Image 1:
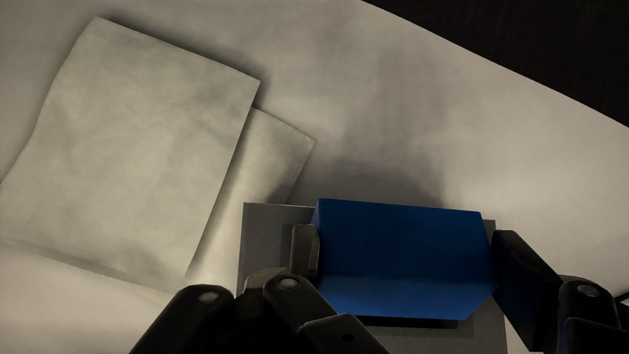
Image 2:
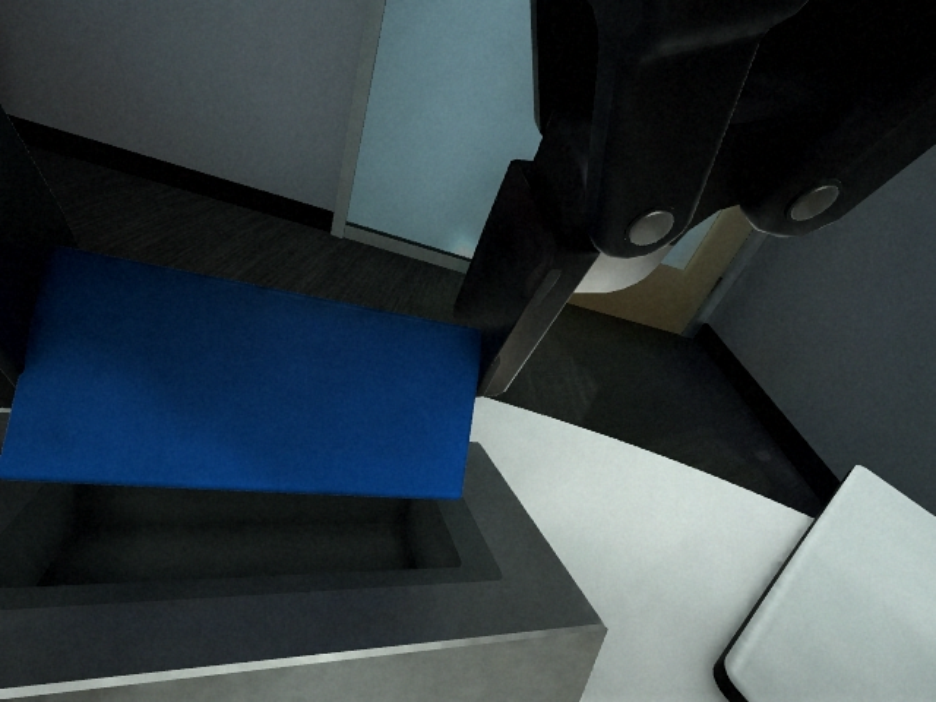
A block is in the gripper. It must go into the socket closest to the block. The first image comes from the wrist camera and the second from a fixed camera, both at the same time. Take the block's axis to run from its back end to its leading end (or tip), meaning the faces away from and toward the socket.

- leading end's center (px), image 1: [382, 280]
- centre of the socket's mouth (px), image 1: [377, 281]
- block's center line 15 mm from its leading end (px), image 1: [395, 260]
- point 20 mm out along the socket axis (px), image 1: [393, 274]
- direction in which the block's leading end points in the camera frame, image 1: [-0.19, 0.62, 0.76]
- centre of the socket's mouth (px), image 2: [263, 503]
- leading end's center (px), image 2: [268, 471]
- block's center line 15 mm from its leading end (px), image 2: [284, 382]
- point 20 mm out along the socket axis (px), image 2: [279, 397]
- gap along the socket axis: 6.6 mm
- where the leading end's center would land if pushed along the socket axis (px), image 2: [264, 505]
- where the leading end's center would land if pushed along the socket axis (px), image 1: [377, 282]
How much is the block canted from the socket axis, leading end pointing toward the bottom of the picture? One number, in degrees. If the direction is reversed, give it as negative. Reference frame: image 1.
18
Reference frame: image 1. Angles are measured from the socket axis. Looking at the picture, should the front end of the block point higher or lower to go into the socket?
higher
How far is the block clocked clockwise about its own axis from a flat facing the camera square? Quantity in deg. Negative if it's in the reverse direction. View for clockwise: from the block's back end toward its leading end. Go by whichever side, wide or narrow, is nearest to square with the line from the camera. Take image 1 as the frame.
-35
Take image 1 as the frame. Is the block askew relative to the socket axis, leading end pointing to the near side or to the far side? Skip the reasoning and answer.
near side
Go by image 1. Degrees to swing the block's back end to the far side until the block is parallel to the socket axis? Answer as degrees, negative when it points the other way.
-10
